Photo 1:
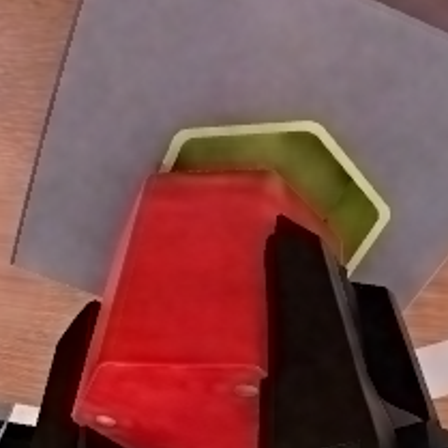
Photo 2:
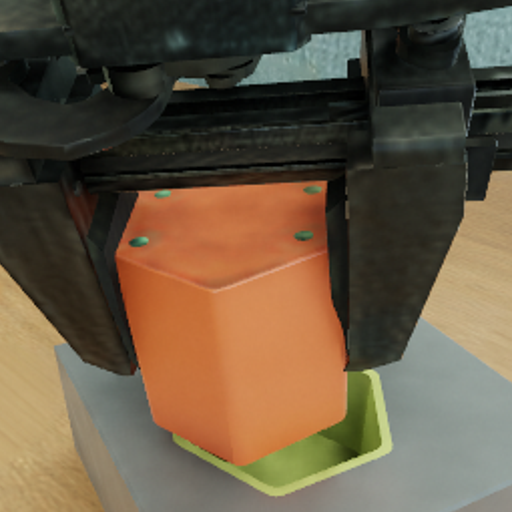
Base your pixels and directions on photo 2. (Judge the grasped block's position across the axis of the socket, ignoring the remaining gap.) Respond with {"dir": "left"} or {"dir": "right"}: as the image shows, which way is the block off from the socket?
{"dir": "left"}
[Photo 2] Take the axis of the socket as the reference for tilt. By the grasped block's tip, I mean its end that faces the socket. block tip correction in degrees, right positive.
-4.9
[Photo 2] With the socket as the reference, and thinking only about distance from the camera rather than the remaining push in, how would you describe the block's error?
Further from the camera than the target
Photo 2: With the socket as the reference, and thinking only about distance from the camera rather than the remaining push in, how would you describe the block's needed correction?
Closer to the camera
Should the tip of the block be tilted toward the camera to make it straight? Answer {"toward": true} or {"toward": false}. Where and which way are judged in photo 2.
{"toward": true}
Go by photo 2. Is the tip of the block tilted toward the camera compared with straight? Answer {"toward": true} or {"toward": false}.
{"toward": false}
